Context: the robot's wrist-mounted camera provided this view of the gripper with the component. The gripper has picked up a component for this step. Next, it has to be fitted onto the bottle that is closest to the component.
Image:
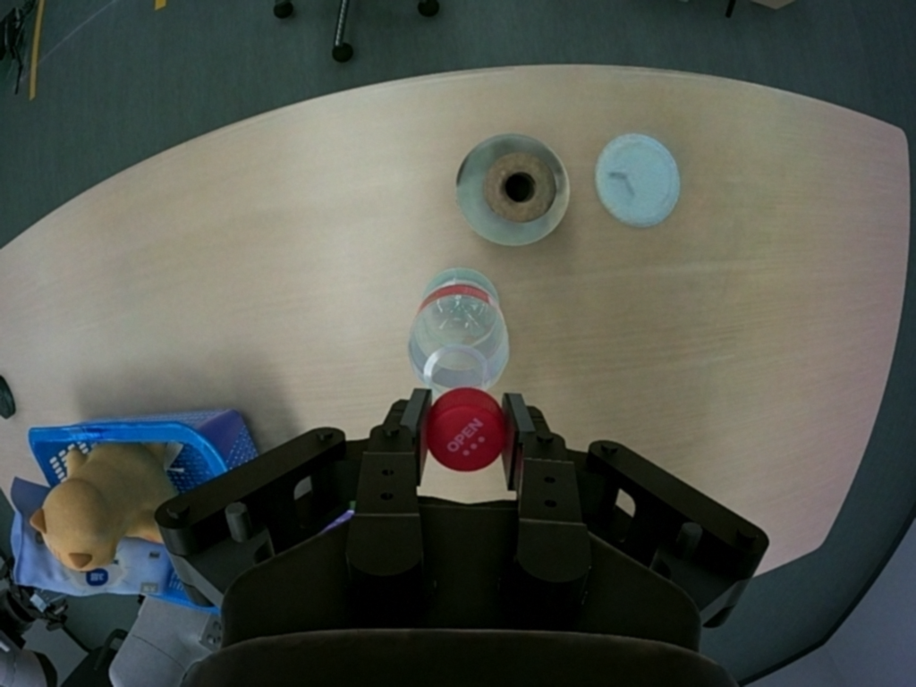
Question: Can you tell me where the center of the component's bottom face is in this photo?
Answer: (466, 421)
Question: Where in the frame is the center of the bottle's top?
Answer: (457, 376)
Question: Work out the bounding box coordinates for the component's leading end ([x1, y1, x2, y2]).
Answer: [428, 387, 503, 453]
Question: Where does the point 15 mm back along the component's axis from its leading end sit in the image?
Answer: (465, 441)
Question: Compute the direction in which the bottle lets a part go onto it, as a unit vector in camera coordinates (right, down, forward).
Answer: [0.02, -0.34, 0.94]
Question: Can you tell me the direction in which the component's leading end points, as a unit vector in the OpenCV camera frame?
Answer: [0.03, -0.29, 0.96]
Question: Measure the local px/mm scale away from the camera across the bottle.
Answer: 1.9
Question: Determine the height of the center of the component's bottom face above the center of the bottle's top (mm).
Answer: 40.5 mm
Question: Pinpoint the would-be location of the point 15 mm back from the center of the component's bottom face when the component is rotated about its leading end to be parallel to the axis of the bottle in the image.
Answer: (466, 443)
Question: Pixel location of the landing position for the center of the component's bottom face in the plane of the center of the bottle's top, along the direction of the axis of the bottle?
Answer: (465, 377)
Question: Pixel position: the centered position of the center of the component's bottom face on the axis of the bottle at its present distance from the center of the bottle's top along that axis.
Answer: (455, 420)
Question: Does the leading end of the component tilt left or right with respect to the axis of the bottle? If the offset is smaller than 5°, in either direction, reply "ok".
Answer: ok
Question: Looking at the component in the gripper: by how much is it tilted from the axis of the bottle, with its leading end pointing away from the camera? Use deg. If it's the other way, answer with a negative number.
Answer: 3.2
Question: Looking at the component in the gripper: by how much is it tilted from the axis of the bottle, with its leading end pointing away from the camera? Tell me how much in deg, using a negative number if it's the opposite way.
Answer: 3.2
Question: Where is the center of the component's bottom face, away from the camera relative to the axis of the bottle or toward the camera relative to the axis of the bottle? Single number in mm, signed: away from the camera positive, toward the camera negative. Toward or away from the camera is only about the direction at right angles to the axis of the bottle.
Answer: 0.5
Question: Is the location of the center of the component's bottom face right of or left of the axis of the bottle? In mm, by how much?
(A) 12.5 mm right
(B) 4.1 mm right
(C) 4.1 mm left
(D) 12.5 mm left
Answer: B
